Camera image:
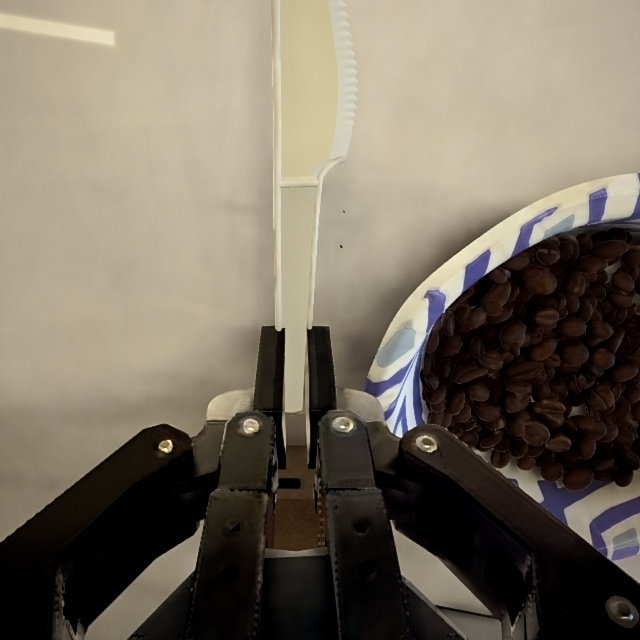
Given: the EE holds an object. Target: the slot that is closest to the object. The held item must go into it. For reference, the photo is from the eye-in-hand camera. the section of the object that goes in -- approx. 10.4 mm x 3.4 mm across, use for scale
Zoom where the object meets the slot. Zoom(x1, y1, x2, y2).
zoom(170, 290, 460, 580)
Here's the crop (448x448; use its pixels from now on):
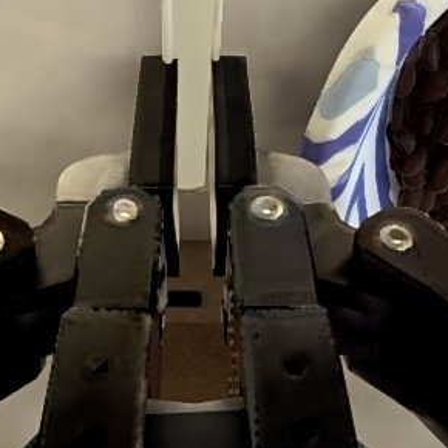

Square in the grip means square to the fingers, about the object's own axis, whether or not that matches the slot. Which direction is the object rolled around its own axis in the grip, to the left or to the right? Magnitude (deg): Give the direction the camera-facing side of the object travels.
5 degrees right

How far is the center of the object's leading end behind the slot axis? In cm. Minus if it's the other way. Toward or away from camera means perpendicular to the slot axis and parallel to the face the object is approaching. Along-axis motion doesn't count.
-0.38

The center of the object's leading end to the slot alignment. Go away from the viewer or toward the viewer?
away

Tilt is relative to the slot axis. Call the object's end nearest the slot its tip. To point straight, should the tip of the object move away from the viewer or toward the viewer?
toward

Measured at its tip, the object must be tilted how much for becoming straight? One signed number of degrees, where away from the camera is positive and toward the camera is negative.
-8°

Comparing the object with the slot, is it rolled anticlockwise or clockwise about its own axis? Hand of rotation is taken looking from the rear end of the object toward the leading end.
anticlockwise

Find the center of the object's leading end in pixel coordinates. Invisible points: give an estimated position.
(188, 191)

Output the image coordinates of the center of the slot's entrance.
(176, 298)

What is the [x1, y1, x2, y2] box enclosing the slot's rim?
[150, 290, 202, 306]

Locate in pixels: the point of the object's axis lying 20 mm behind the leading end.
(190, 121)

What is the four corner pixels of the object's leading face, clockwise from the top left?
(164, 187), (210, 184), (212, 195), (165, 197)

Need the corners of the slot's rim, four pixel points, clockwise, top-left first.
(150, 290), (201, 291), (202, 306), (150, 306)

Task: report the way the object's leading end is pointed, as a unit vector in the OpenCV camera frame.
[-0.04, 0.79, 0.61]

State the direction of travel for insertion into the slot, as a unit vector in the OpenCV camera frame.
[-0.06, 0.87, 0.50]

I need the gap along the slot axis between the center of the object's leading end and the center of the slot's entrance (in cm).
3.50

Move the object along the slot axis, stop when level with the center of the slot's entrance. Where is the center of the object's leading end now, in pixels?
(182, 310)

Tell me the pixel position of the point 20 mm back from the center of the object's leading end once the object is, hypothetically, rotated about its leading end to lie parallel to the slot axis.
(192, 112)

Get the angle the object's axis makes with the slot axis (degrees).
8
